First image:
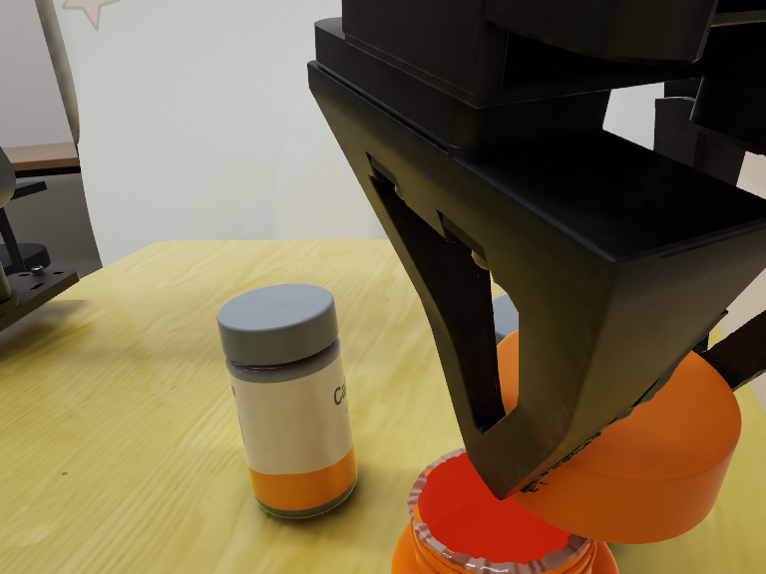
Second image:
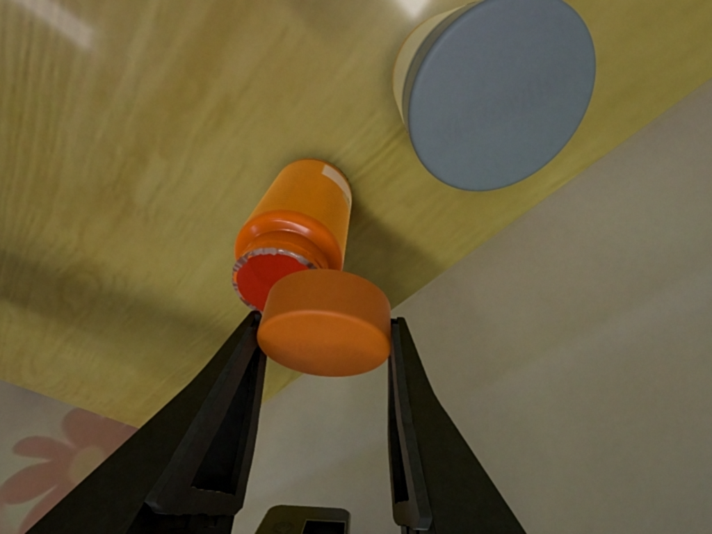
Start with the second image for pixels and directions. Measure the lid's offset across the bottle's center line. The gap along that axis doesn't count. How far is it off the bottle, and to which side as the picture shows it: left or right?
22.7 mm to the right
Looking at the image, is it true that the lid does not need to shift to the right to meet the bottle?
Yes
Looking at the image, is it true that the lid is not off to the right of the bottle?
No
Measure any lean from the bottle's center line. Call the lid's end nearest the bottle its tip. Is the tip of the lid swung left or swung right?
It's swung left.
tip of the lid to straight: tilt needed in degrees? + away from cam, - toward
+10°
